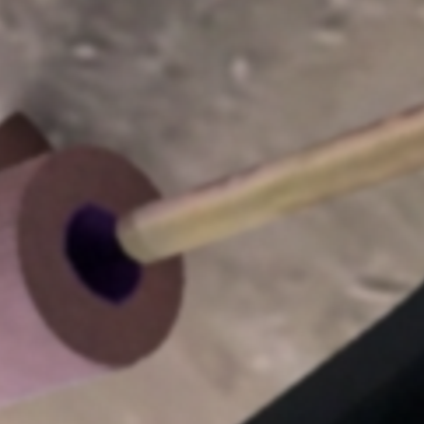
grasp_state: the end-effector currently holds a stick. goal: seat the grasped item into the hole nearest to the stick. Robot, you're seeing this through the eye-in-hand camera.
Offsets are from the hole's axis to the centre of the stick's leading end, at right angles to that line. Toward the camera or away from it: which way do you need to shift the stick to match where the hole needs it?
Toward

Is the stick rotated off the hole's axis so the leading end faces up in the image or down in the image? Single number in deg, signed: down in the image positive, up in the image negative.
0
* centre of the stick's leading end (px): [136, 237]
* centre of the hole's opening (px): [103, 253]
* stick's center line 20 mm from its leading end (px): [341, 165]
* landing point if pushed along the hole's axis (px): [126, 241]
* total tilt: 0°
